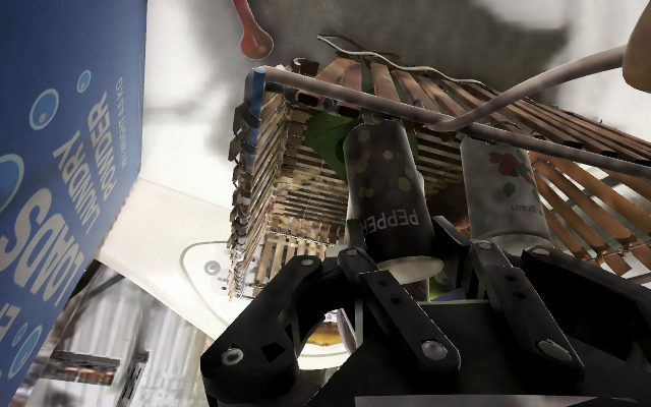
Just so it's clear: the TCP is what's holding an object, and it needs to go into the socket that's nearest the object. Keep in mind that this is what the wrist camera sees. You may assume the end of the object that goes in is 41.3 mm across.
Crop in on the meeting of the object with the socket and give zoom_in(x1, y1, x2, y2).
zoom_in(200, 20, 530, 350)
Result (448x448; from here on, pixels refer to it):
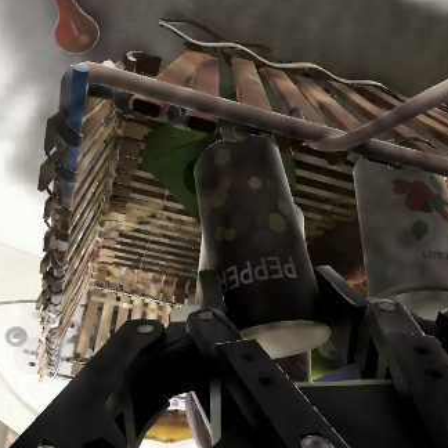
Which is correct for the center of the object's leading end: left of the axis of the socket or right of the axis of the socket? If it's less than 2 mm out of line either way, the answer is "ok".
right
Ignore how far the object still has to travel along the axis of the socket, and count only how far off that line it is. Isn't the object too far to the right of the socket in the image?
Yes
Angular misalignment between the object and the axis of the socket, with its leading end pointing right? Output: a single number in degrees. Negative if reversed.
-11.9
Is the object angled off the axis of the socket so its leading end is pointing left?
yes
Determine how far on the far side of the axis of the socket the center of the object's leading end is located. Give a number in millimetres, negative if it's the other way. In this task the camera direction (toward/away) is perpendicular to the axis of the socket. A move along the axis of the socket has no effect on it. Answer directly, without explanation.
-21.7
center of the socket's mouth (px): (221, 178)
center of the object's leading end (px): (235, 163)
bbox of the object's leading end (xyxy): [194, 132, 277, 189]
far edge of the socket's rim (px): (220, 203)
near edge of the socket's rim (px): (222, 150)
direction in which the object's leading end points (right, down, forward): [-0.09, -0.86, 0.50]
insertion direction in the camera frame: [0.12, -0.84, 0.52]
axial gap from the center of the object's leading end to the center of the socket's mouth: 9.1 mm
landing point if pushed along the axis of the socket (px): (236, 149)
